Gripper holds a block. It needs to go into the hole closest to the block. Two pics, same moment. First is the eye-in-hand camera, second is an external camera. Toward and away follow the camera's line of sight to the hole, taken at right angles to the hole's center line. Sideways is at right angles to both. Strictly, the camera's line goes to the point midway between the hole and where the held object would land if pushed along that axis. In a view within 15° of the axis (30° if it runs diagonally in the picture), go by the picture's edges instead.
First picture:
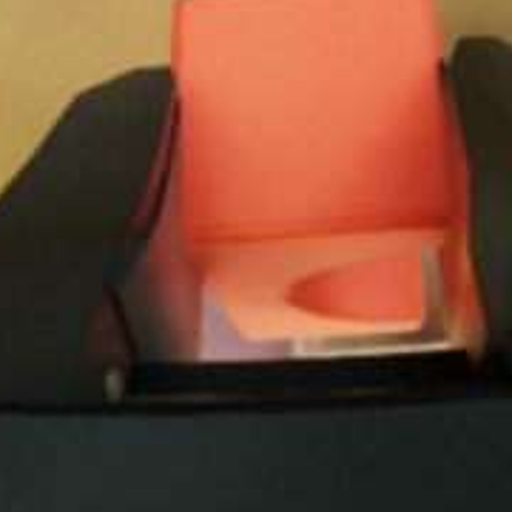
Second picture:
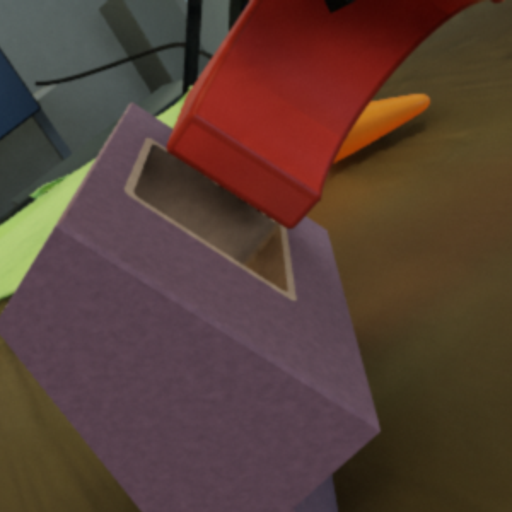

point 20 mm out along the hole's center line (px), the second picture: (277, 127)
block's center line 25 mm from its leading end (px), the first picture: (318, 202)
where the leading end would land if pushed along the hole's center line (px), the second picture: (212, 191)
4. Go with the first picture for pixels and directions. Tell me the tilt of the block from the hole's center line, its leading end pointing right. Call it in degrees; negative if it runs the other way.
-9
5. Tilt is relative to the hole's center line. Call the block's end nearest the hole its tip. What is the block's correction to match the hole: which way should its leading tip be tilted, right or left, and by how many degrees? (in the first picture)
Right, 9 degrees
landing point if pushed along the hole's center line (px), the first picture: (336, 262)
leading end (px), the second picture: (234, 161)
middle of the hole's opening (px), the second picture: (214, 211)
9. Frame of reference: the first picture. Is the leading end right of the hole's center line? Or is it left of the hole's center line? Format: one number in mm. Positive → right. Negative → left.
-10.5
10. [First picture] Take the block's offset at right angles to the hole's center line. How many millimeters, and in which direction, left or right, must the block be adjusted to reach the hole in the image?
10.5 mm, right
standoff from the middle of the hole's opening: 7.9 mm
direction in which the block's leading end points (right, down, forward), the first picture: [0.10, 0.36, 0.93]
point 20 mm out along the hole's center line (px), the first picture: (378, 216)
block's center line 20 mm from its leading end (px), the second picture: (296, 80)
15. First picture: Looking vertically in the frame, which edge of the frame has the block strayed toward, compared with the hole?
The bottom edge
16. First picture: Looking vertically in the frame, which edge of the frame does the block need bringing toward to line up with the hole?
The top edge
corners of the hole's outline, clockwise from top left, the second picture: (152, 142), (280, 225), (288, 294), (132, 193)
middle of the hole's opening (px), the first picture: (394, 251)
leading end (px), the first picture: (327, 251)
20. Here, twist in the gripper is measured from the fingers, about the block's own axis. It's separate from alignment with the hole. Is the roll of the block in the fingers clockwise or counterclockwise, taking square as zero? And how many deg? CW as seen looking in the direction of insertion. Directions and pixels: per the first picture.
0°
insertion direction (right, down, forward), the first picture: [0.25, 0.35, 0.90]
